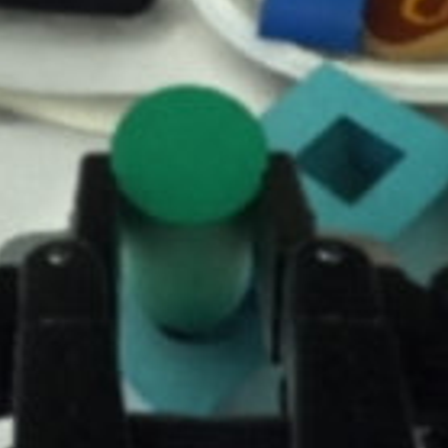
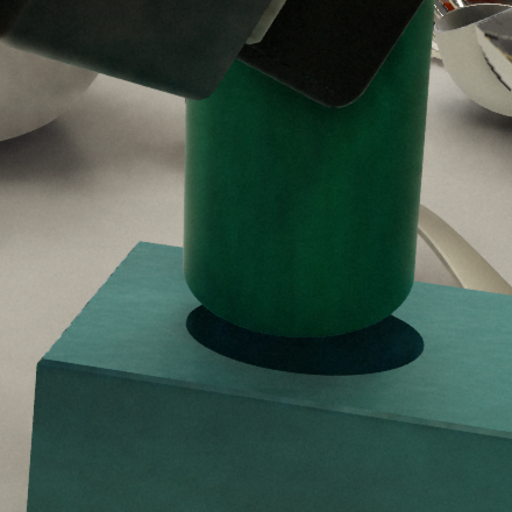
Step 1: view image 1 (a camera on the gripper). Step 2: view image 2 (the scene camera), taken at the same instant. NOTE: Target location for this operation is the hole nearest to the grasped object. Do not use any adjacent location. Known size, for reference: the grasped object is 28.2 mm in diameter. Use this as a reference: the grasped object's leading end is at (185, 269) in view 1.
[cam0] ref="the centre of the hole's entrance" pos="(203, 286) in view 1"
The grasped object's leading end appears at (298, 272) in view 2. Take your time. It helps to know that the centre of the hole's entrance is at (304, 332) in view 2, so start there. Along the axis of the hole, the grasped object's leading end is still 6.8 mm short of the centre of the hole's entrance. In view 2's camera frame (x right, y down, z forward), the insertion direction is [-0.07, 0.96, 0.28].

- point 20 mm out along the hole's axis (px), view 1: (187, 236)
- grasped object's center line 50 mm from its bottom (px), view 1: (188, 171)
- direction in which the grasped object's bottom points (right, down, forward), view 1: [0.07, 0.56, 0.83]
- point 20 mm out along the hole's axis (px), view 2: (320, 175)
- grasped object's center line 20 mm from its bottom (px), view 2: (304, 132)
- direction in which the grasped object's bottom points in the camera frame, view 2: [0.00, 0.84, 0.54]
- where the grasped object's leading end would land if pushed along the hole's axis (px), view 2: (292, 324)
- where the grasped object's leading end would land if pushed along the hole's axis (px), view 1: (190, 285)
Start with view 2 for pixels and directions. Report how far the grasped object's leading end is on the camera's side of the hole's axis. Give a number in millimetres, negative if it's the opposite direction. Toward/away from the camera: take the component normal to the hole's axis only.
-2.5
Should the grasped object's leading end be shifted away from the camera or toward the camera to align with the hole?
toward
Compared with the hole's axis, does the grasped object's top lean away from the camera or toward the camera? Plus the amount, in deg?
toward, 16°
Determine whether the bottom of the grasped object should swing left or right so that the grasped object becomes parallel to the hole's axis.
left
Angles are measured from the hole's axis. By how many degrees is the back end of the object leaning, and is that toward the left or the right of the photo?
2°, toward the left.
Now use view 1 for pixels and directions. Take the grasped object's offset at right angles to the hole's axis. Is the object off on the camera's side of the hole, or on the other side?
the other side
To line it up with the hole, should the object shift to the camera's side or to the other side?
the camera's side
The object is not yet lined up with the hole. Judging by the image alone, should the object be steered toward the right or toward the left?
Toward the right
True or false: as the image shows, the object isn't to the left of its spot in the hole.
False
